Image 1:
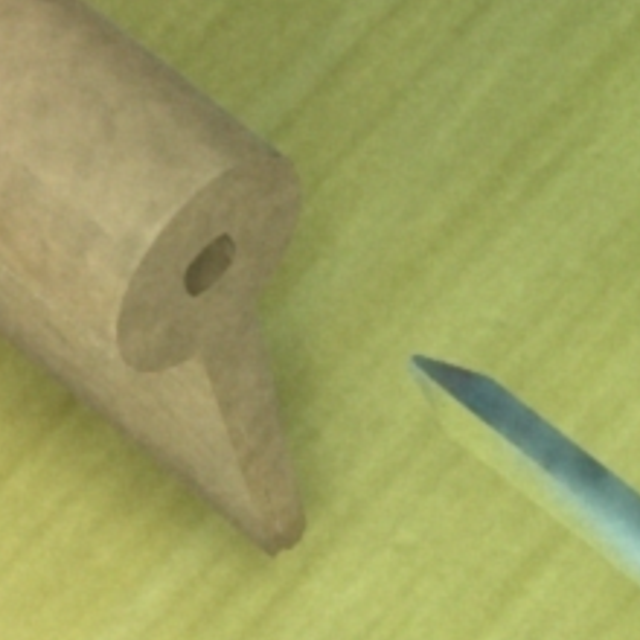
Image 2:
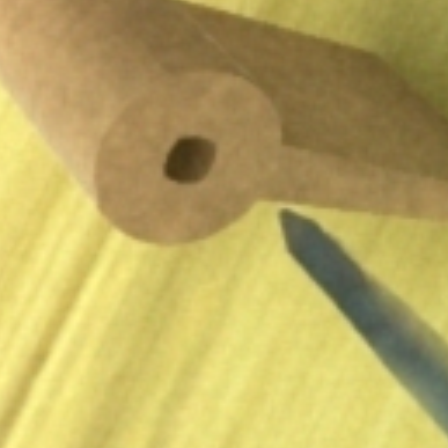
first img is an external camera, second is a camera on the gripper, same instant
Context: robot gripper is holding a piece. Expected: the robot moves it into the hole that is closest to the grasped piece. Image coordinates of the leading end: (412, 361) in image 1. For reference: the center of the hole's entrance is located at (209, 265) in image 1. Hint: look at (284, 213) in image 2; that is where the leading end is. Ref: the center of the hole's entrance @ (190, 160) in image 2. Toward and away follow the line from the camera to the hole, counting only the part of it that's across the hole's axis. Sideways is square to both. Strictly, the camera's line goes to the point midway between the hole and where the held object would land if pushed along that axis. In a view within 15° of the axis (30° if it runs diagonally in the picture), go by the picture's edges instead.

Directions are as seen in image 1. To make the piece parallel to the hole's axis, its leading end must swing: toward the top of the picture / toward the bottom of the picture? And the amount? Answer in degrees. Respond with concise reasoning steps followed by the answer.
Leading end at (412, 361)
20 mm back along its center line: (593, 503)
If it were straight, that would be at (592, 503)
The difference has a component of 0.8 px toward the top of the picture
At about 12.7 px/mm, that's 0.8 / 12.7 = 0.1 mm
Its back end leans asin(0.1 / 20) = 0° that way
Answer: 0°

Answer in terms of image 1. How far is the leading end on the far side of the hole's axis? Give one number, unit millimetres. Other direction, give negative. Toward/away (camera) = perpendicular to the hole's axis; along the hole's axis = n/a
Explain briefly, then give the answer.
Image 1: leading end at (412, 361), hole at (209, 265)
Image 2: leading end at (284, 213), hole at (190, 160)
Let g be the gap along the axis, d the offset away from image 1's camera, and s the offset downward in image 1
s ≈ -4.1 mm
In image 1 it looks 17.4 mm out along the axis: 0.89 g + 0.45 d = 17.4
In image 2 it looks 3.5 mm across the axis (right is positive): 0.78 d - 0.63 s = 3.5
Solving: g = 19.0 mm, d = 1.2 mm
Answer: 1.2
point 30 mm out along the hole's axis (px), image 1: (474, 476)
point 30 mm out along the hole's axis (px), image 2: (319, 308)
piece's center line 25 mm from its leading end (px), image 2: (408, 347)
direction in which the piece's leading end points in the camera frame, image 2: [-0.59, -0.51, 0.63]
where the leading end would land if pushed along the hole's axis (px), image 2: (204, 124)
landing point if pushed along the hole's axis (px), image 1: (246, 229)

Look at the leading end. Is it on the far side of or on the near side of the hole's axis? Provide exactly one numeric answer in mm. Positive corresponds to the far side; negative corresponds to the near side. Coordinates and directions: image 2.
-2.4

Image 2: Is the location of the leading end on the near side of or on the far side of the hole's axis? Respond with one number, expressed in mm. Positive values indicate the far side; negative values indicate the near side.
-2.4

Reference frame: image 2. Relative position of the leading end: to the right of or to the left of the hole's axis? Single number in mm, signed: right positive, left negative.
3.6

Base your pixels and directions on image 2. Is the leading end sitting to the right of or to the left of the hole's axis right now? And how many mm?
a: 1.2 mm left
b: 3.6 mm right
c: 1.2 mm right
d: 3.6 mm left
b
